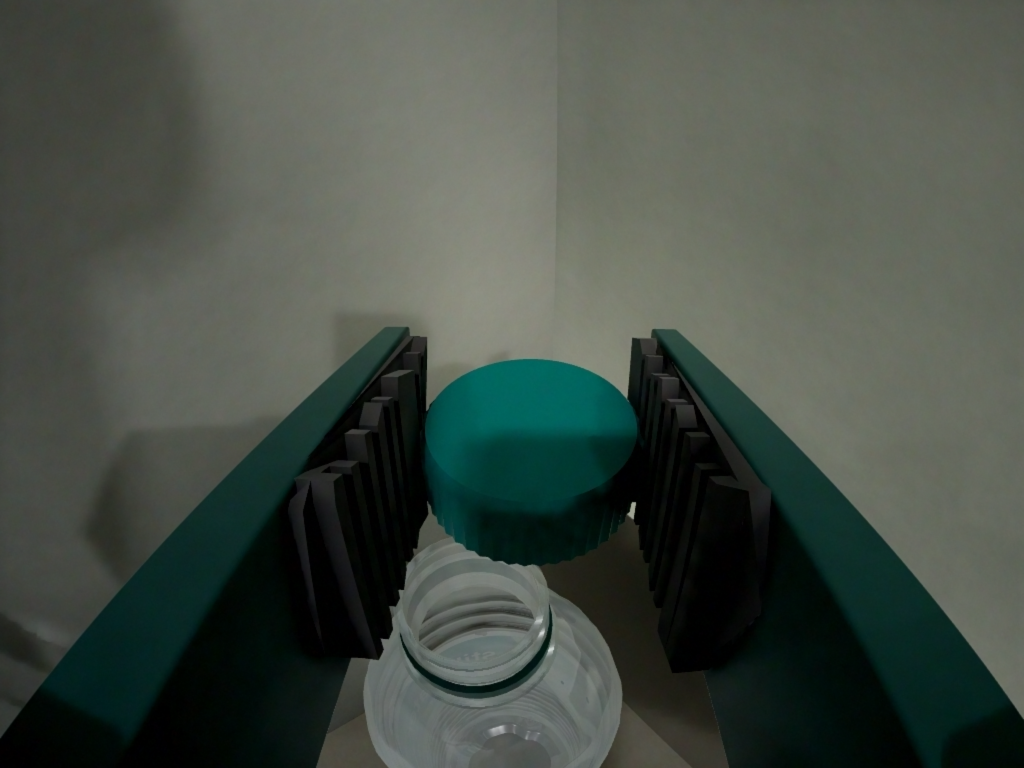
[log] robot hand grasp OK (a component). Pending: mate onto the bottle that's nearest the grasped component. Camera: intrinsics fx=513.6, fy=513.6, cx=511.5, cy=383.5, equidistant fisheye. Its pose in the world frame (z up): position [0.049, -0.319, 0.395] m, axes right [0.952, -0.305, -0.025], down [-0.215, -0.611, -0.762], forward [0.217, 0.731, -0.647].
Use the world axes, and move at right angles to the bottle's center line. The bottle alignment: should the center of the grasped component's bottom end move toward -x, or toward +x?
-x
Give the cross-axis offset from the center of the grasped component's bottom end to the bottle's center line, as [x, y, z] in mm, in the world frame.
[-13.1, -5.5, 0.0]
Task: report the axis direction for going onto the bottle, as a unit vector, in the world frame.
[0.00, 0.00, -1.00]
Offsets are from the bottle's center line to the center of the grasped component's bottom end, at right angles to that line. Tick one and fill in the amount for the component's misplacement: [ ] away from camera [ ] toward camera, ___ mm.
Away from camera, 8.3 mm
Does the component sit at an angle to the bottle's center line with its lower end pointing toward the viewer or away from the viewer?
toward
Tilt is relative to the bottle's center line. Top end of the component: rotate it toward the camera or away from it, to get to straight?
Toward
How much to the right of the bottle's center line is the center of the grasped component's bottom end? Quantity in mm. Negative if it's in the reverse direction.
11.6
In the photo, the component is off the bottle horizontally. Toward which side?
The right side
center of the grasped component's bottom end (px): x=530, y=478
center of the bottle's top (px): x=469, y=596
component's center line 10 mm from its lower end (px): x=531, y=430
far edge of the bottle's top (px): x=466, y=530
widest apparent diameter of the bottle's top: 157 px
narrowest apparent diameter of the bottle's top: 137 px
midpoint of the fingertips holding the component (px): x=529, y=401
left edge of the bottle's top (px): x=391, y=599
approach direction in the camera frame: [0.02, 0.76, 0.65]
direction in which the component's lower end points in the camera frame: [0.02, 0.79, 0.61]
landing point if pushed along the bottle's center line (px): x=530, y=551
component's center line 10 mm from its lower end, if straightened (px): x=530, y=432
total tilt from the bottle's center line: 3 degrees
